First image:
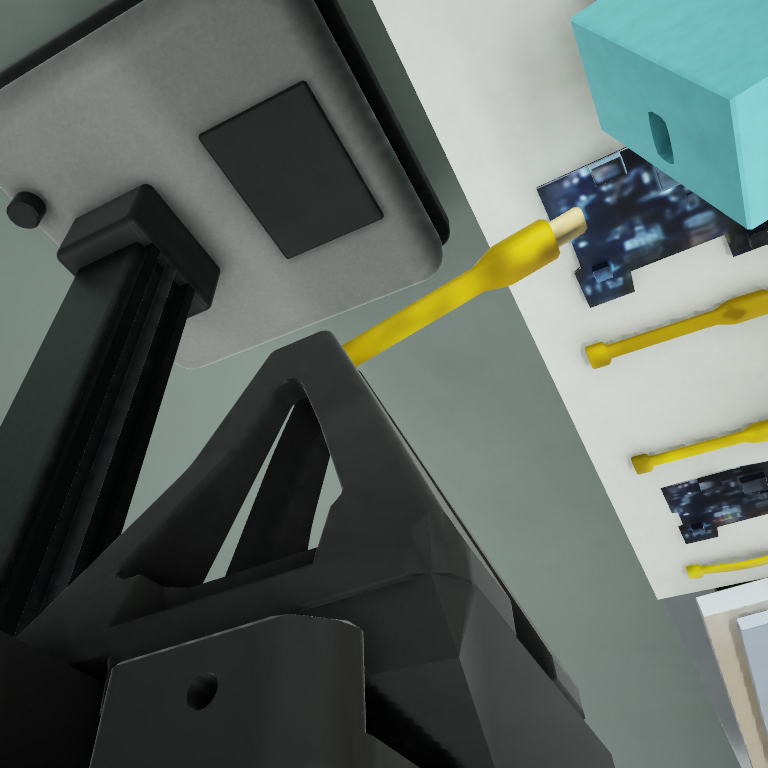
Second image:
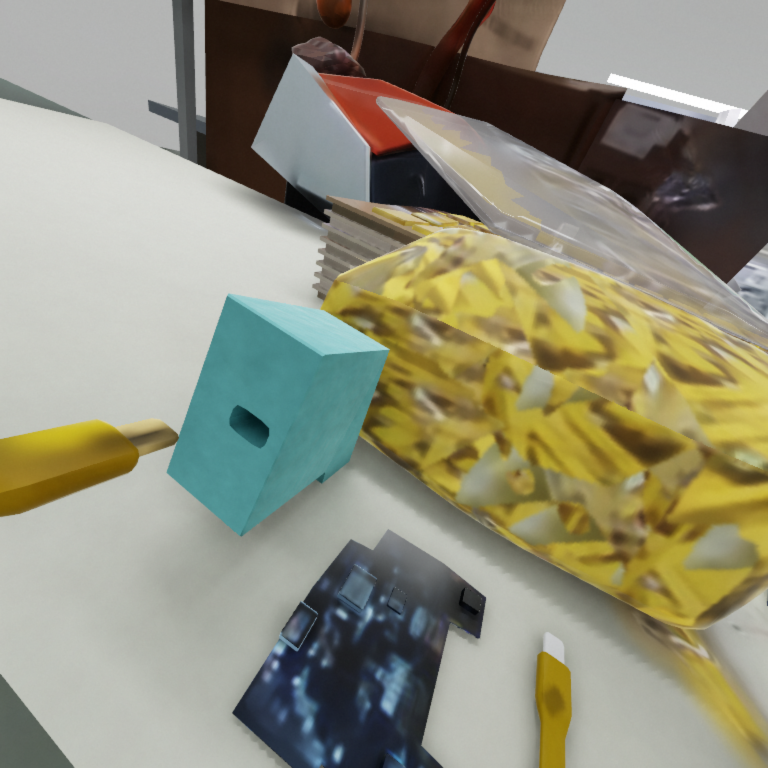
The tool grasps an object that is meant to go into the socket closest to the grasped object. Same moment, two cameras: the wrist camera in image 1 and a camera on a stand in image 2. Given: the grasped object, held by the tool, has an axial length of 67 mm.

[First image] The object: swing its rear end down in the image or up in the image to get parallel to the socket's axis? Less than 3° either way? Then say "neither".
neither
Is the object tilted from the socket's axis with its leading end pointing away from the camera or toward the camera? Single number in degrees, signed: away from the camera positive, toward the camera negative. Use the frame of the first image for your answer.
-1
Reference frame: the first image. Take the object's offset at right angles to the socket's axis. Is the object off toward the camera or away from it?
toward
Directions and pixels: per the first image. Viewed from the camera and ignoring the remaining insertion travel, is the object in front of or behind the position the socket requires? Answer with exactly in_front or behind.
in_front
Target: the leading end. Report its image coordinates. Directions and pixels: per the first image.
[583, 217]
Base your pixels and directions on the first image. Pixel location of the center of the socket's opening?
[661, 138]
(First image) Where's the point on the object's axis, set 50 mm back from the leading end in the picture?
[369, 344]
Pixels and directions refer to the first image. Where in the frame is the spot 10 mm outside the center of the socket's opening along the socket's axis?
[618, 165]
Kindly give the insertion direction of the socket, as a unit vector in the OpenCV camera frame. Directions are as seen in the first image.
[0.85, -0.52, -0.10]
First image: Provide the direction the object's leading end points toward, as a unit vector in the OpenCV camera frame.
[0.86, -0.50, -0.11]
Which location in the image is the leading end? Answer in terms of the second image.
[167, 430]
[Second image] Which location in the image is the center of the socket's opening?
[248, 426]
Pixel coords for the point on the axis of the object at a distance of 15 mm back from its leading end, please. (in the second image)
[44, 465]
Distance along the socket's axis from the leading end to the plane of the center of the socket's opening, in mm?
22.6 mm
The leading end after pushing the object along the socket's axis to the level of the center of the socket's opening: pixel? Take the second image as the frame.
[262, 404]
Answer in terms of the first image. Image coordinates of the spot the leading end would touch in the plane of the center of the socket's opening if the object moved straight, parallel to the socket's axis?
[683, 156]
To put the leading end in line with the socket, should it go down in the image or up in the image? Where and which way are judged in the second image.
down
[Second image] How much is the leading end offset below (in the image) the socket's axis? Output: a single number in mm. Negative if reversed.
-4.1
